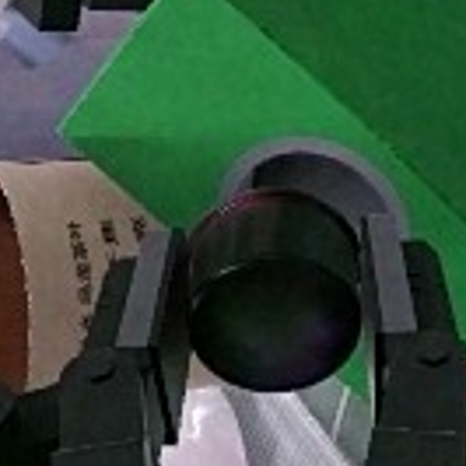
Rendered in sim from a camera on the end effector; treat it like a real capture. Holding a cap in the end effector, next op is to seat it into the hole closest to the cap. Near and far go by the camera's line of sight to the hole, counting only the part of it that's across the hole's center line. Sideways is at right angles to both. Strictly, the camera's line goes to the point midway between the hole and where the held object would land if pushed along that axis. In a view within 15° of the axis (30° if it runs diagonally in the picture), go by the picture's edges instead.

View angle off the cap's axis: 34.9 degrees
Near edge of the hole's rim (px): [346, 164]
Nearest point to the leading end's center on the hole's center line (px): [276, 290]
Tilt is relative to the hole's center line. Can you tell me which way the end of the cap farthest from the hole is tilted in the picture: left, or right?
Right
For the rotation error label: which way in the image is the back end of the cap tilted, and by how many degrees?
Right, 17.0°
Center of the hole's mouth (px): [311, 227]
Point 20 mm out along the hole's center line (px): [282, 279]
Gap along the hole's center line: 0.024 m
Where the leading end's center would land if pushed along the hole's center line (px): [308, 200]
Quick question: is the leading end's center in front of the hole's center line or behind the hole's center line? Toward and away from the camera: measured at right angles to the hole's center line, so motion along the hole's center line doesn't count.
In front
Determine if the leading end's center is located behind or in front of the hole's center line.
In front
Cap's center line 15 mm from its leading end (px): [273, 311]
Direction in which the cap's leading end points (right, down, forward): [0.01, -0.59, 0.80]
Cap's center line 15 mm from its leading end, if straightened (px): [246, 308]
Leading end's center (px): [273, 262]
